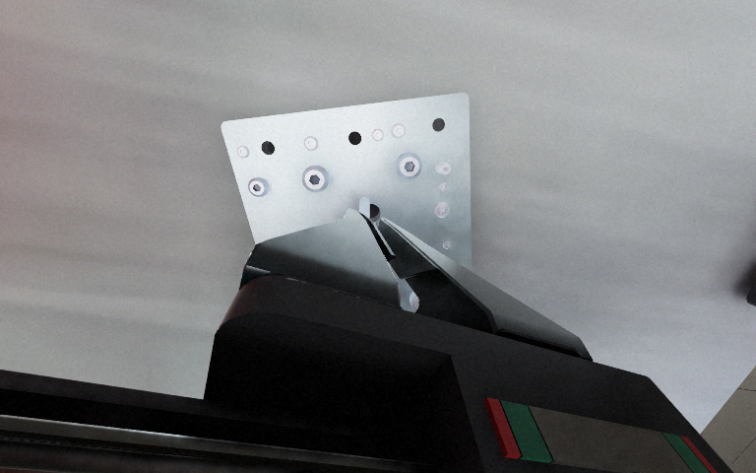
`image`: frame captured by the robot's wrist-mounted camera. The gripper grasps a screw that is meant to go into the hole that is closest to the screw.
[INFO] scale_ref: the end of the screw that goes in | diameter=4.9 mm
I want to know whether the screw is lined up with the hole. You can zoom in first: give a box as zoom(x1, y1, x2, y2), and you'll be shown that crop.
zoom(320, 140, 420, 240)
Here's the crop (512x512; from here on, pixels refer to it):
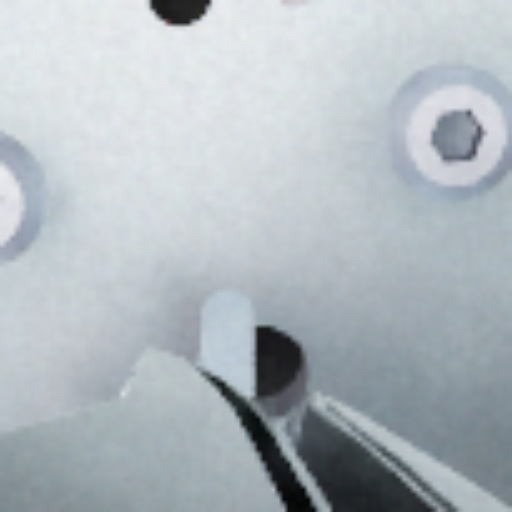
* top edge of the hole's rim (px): x=259, y=325
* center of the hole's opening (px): x=259, y=374
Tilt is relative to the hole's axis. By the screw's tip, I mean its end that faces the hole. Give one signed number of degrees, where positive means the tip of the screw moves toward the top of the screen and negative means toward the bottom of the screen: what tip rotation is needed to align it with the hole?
-20
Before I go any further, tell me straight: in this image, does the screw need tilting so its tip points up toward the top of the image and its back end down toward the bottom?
No
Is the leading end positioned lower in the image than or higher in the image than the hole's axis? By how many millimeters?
higher, 7.4 mm
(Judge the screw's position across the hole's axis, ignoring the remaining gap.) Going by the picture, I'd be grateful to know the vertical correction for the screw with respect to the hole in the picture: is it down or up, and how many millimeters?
Down, 7.4 mm
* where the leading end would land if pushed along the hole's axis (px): x=227, y=301
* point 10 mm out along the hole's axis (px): x=263, y=401
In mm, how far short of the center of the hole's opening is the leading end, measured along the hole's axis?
Hard to tell when looking along the axis: probably 0 to 10 mm. A side view would help.
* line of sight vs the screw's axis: 31°
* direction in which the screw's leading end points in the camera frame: [-0.02, -0.63, 0.78]
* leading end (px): x=228, y=309
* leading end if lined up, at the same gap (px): x=261, y=383
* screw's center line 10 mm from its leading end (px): x=226, y=367
